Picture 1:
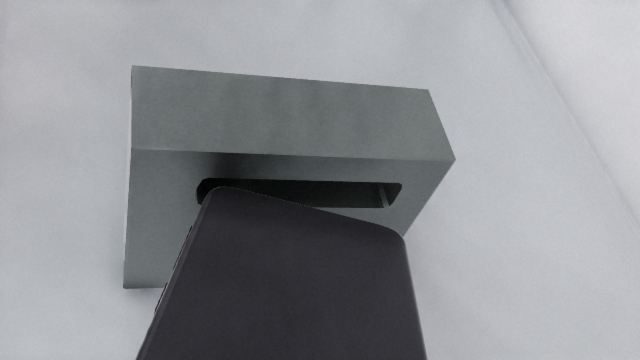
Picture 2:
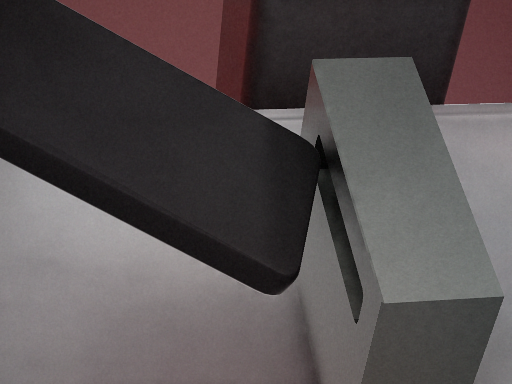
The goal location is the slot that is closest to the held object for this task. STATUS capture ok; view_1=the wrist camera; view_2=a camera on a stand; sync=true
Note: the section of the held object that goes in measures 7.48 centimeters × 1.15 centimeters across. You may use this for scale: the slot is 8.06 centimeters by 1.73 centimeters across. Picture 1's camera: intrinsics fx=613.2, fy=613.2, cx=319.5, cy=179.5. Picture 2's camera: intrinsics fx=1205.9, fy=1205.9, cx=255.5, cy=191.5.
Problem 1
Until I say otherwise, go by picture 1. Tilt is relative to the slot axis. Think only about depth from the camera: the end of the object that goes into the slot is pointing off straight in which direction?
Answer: Away from the camera

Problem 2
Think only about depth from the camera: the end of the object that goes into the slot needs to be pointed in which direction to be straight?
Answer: Toward the camera

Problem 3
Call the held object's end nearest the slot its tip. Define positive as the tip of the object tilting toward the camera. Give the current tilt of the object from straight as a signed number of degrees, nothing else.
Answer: -29

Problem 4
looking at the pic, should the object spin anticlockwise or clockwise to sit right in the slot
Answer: anticlockwise

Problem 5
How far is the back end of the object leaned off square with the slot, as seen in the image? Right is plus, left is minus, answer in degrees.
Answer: -8°

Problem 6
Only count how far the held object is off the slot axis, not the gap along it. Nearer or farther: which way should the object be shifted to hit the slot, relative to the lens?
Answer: Farther

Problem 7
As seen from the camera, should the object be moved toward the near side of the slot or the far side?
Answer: far
